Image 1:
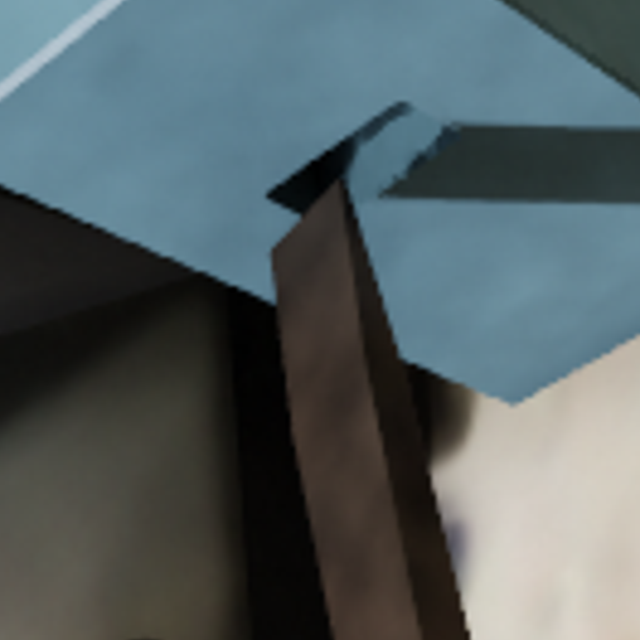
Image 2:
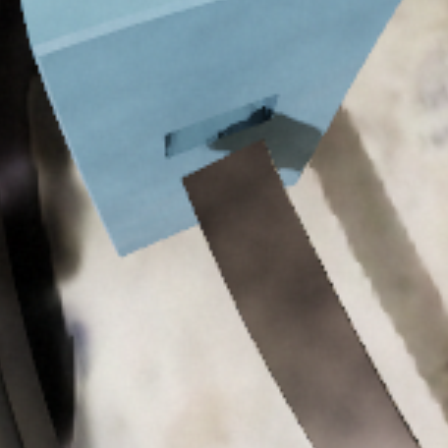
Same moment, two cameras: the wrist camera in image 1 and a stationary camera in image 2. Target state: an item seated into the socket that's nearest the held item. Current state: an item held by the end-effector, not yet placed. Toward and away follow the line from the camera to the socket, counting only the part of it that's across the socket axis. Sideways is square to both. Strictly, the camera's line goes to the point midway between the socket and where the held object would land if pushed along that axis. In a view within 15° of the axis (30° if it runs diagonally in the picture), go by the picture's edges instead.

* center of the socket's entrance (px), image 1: (362, 166)
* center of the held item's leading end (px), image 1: (306, 216)
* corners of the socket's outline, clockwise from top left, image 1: (261, 195), (401, 98), (464, 136), (327, 228)
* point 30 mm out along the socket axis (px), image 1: (445, 509)
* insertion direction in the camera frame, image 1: [-0.20, -0.89, 0.41]
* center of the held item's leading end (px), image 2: (222, 158)
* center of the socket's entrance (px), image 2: (221, 126)
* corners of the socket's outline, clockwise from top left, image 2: (164, 134), (280, 92), (271, 119), (165, 159)
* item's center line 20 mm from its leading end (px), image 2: (303, 332)
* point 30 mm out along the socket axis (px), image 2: (337, 363)
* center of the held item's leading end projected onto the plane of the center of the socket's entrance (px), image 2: (203, 115)
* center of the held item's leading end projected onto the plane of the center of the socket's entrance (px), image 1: (293, 158)
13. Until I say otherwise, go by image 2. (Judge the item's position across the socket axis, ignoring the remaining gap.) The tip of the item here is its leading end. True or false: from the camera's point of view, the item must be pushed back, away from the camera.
True
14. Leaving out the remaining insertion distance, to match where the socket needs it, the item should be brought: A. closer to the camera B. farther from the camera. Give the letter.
B
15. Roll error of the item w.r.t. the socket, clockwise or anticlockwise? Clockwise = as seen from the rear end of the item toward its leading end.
anticlockwise
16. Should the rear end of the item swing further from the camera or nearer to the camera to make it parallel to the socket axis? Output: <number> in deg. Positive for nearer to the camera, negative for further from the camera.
0
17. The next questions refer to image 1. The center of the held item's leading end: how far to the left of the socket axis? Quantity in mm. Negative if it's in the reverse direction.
5.0
